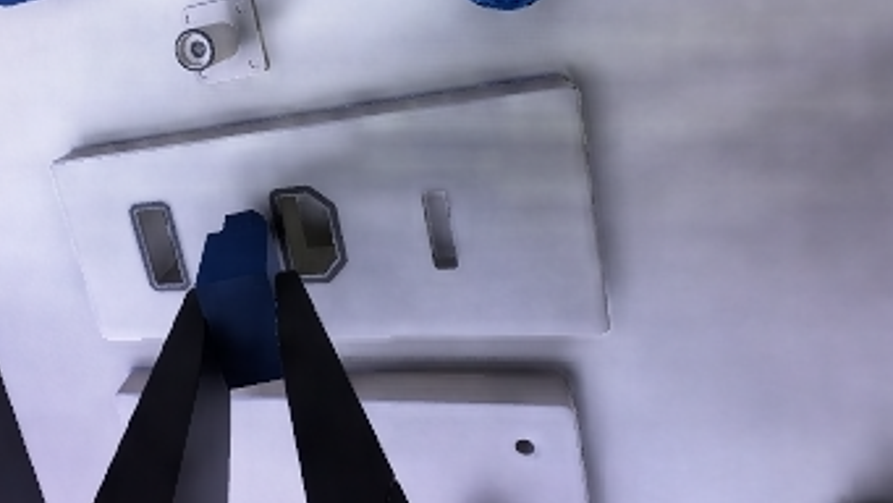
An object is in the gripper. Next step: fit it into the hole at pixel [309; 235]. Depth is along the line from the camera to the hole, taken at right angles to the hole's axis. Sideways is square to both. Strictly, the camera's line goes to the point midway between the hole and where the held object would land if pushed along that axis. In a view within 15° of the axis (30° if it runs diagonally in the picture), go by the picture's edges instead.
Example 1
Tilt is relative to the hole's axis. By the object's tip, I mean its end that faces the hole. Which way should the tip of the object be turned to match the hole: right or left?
Right
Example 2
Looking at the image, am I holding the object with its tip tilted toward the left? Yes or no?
Yes
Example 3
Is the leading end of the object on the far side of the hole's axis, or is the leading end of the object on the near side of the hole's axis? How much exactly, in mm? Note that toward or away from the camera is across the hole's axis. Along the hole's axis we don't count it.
far side, 6.8 mm
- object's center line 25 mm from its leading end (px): [247, 327]
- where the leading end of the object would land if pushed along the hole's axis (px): [257, 237]
